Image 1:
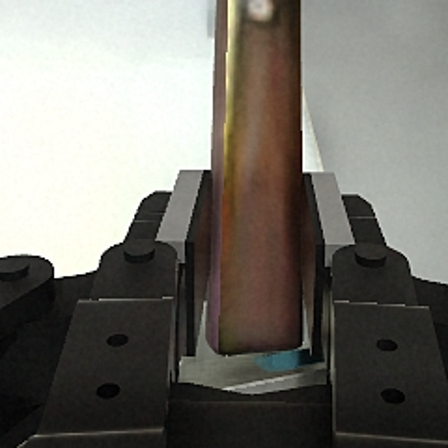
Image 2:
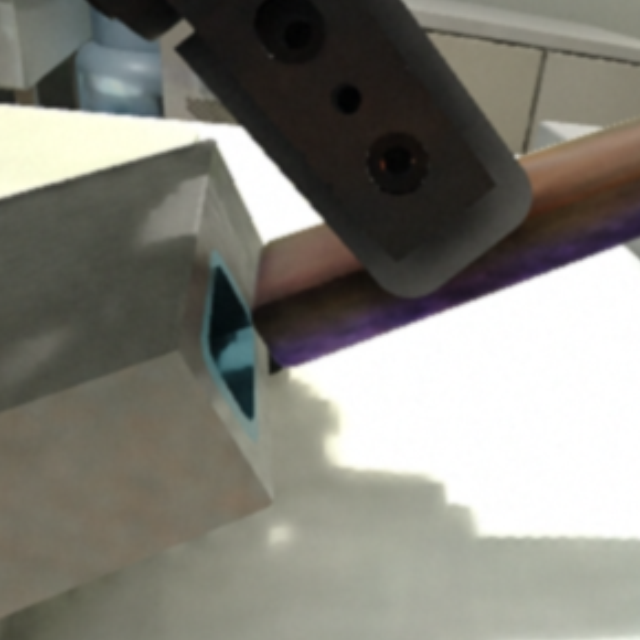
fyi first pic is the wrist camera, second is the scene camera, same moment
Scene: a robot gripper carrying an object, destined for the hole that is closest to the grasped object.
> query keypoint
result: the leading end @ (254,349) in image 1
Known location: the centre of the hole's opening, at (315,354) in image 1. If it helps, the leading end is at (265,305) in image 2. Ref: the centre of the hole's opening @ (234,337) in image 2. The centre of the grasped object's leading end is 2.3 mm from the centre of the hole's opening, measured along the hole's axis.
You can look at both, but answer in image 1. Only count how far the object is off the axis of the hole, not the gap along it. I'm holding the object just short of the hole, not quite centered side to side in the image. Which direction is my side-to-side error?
Leftward.

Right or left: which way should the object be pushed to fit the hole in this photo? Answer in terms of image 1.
It should be pushed to the right.

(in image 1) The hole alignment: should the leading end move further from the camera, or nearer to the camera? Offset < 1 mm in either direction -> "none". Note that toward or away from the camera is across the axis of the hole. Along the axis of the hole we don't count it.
none

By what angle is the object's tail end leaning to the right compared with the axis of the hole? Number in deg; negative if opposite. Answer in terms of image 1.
6.3

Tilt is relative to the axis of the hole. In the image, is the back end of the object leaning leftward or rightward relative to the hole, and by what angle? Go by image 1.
Rightward, 6.3°

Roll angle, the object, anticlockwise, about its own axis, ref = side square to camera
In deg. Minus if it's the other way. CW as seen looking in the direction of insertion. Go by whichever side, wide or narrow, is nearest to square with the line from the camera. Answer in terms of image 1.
19.3

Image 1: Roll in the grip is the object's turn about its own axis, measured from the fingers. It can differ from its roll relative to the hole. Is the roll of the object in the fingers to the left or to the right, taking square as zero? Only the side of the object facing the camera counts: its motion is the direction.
Right

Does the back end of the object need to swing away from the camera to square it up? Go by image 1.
Yes

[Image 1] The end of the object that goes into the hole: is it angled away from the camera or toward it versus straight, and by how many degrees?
Away from the camera, 1.7°
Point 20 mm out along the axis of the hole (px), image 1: (306,261)
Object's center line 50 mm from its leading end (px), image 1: (257,120)
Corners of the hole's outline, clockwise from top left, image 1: (261,357), (349,340), (372,352), (278,369)
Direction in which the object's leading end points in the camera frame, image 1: [-0.01, 1.00, -0.07]
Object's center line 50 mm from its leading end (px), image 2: (589,191)
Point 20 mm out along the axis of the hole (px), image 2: (392,282)
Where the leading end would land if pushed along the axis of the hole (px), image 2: (249,311)
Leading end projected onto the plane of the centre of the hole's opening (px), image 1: (255,360)

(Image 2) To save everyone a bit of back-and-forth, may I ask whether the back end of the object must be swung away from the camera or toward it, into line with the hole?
Away

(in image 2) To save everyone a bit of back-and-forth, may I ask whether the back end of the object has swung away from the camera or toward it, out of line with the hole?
Toward
